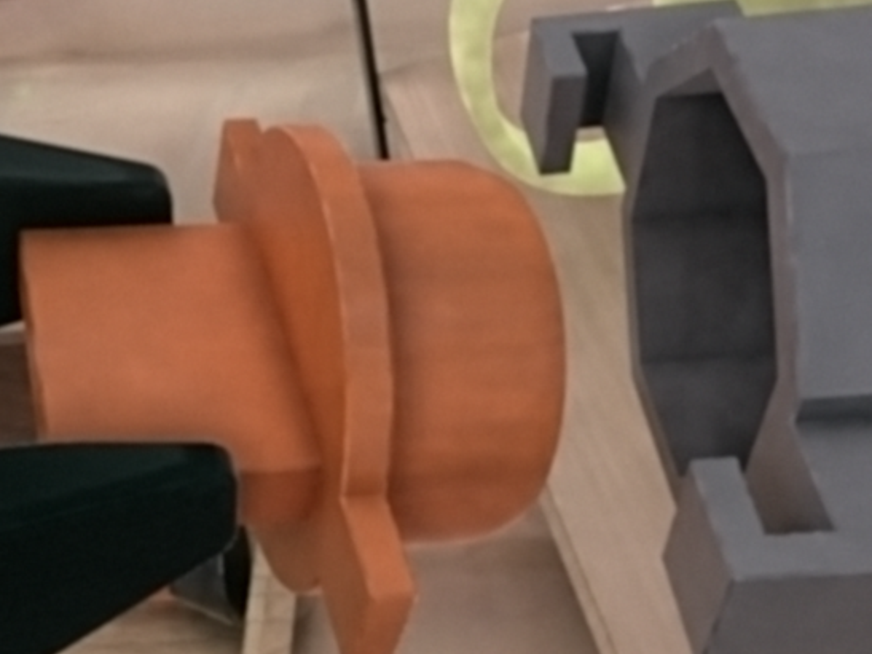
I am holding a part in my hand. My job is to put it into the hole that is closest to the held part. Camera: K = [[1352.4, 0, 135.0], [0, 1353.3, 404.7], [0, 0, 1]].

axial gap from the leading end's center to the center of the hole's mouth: 20 mm
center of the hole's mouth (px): (694, 287)

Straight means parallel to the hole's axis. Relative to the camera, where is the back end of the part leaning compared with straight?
Toward the camera

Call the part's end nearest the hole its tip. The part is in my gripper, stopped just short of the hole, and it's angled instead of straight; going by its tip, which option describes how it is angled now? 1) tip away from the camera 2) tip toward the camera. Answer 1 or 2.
1
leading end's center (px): (487, 350)

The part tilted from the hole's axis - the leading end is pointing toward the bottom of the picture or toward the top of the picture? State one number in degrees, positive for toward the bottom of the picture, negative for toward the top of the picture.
+1.5
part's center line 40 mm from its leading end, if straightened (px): (95, 380)
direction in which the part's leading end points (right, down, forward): [0.99, -0.06, 0.14]
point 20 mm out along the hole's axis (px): (489, 303)
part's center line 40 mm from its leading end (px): (95, 371)
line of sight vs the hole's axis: 71.9°
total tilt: 13.0°
